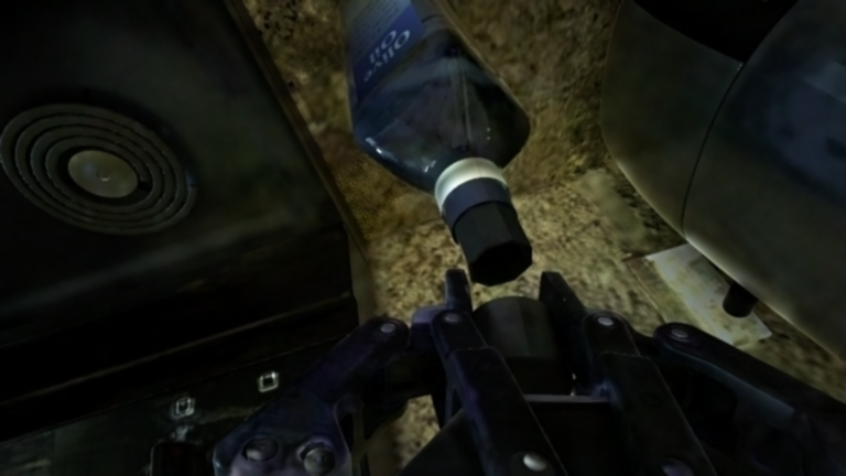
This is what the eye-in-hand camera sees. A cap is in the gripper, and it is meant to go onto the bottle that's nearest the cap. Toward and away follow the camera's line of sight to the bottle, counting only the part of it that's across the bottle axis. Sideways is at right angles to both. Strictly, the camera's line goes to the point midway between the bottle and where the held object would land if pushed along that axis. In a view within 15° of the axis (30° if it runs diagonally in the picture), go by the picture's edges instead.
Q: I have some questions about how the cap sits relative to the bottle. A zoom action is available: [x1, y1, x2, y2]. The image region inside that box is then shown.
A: [350, 150, 620, 420]
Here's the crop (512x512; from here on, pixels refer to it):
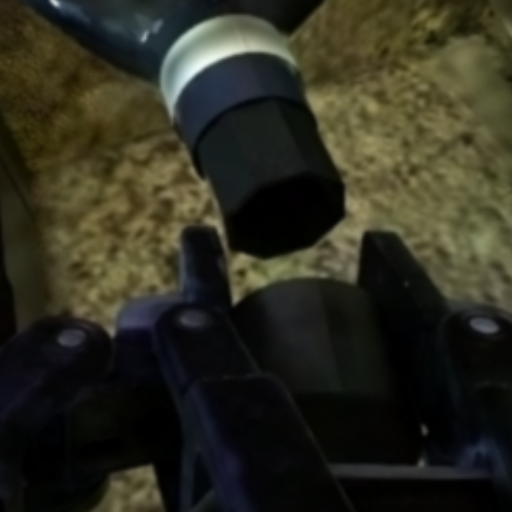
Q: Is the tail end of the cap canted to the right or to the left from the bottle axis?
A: Left
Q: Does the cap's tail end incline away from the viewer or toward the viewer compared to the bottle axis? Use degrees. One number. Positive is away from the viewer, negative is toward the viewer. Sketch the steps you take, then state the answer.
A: If it were straight, the cap would be seen about 61° from end-on
It's seen about 48° from end-on
Its tail end leans 61 - 48 = 13° toward the viewer, so its leading end points away from the viewer
Answer: -13
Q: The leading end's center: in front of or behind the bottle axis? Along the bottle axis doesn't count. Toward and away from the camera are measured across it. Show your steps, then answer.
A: Leading end at (303, 339), bottle at (285, 218)
Gap along the axis ≈ 23.7 mm
Pushed straight on, it lands at (265, 242)
Its miss has a component of 15.6 px away from the viewer
Scale that way ≈ 2.92 px/mm
Offset = 15.6 / 2.92 = 5.3 mm
Answer: Behind
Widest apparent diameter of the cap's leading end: 174 px
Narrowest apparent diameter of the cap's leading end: 119 px
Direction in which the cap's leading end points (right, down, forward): [0.03, -0.58, 0.82]
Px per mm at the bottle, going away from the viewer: 3.0
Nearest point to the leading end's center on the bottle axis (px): (326, 315)
